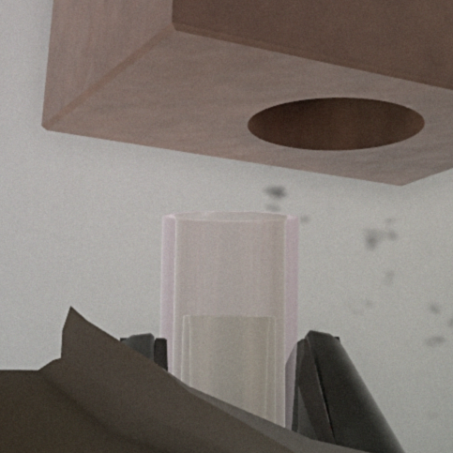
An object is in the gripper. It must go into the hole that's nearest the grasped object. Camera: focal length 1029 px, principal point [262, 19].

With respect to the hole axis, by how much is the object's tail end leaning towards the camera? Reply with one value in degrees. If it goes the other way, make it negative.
-8
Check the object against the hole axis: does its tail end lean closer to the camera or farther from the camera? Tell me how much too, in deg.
8° farther
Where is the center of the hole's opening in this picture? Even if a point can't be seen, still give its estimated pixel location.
[335, 126]
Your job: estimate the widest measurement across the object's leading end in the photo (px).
137
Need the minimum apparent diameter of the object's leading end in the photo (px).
11
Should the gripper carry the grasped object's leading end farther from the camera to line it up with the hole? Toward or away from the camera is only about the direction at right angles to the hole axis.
yes
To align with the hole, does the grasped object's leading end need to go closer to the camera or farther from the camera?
farther
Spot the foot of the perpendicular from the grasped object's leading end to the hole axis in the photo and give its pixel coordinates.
[337, 222]
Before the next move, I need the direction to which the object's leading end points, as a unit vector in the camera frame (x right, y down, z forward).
[0.01, -0.97, 0.26]
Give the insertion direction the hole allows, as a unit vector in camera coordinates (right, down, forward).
[0.01, -0.92, 0.39]
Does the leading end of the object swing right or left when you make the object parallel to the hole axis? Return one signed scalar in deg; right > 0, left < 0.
0
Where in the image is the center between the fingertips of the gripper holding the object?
[228, 380]
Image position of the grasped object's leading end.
[230, 216]
